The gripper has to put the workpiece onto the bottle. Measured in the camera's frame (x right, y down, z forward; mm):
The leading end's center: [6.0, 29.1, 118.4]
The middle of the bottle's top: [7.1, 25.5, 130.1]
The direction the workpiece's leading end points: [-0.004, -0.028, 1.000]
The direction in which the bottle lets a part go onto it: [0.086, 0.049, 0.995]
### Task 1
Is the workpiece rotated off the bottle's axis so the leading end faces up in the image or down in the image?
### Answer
up
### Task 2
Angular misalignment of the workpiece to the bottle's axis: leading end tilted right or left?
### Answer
left
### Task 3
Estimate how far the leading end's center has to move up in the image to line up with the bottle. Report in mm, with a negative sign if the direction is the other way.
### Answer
+4.2
